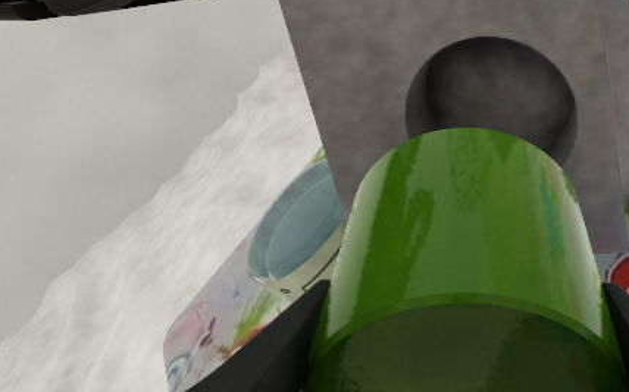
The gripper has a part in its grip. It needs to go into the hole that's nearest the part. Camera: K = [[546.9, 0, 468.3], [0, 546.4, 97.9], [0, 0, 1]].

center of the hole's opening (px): (489, 121)
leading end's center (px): (466, 226)
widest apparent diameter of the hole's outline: 174 px
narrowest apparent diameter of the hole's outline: 159 px
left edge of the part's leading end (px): (353, 204)
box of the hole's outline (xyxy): [405, 36, 577, 198]
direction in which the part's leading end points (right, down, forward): [0.00, -0.45, 0.89]
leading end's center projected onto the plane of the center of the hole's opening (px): (490, 144)

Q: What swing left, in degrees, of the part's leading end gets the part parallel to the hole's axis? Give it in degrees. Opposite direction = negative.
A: -10

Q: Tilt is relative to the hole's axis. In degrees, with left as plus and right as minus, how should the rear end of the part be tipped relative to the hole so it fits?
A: +10°

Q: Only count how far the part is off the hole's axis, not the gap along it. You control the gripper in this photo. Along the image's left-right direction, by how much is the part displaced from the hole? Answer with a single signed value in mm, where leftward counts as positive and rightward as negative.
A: -2 mm

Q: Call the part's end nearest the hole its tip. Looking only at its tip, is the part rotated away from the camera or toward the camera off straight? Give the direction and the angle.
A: Toward the camera, 4°

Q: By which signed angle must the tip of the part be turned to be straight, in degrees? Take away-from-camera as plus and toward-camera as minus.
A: +4°

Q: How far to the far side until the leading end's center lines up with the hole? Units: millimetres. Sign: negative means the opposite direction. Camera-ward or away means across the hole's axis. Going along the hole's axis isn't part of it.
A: -7

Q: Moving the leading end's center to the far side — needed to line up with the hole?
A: no
